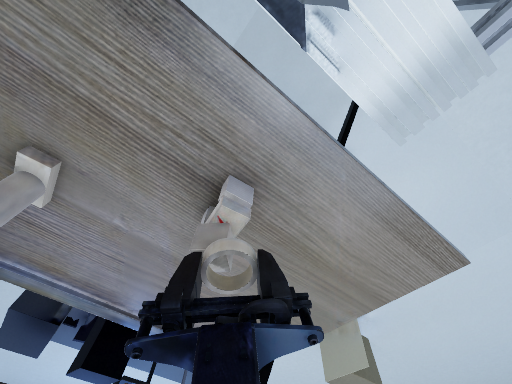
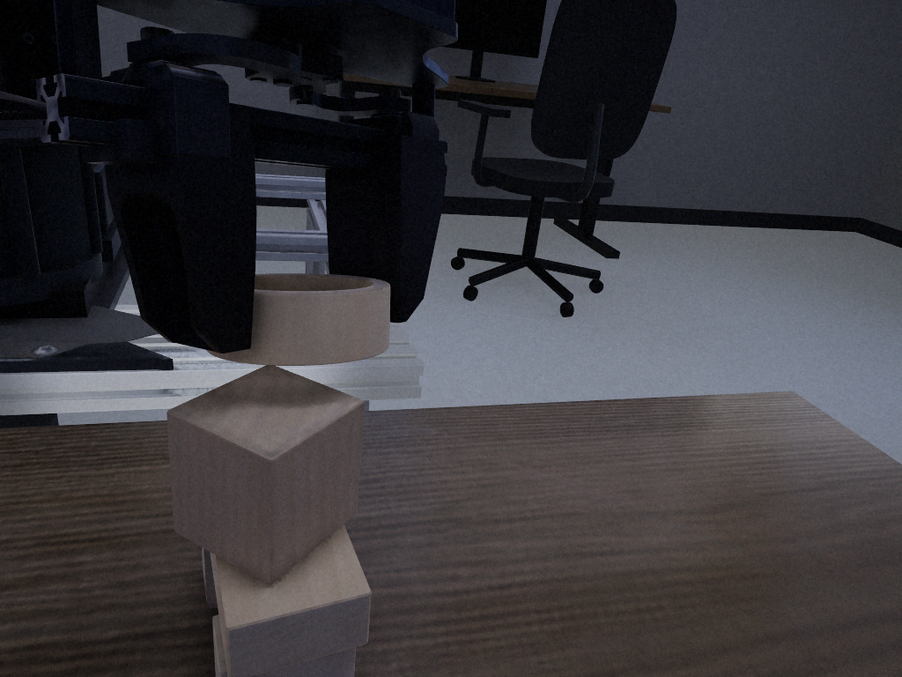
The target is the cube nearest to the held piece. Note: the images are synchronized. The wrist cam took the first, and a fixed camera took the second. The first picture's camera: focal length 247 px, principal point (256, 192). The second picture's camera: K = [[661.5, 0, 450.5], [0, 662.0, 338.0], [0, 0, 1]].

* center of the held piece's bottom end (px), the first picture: (229, 259)
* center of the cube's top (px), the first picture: (210, 261)
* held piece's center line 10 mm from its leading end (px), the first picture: (229, 268)
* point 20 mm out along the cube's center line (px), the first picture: (205, 282)
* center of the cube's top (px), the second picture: (270, 404)
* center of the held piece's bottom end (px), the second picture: (300, 345)
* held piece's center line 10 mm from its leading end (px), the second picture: (300, 303)
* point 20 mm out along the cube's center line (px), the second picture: (270, 317)
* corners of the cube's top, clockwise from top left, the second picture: (164, 408), (270, 360), (367, 400), (270, 460)
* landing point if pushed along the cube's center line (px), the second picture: (300, 365)
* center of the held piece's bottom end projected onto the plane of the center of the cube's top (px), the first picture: (230, 254)
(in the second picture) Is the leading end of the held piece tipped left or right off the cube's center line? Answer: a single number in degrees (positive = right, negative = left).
1
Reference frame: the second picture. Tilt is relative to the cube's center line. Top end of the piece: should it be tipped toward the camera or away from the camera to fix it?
toward
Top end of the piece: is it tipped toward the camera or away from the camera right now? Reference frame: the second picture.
away
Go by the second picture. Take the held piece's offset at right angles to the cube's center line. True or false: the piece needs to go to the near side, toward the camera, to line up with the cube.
True
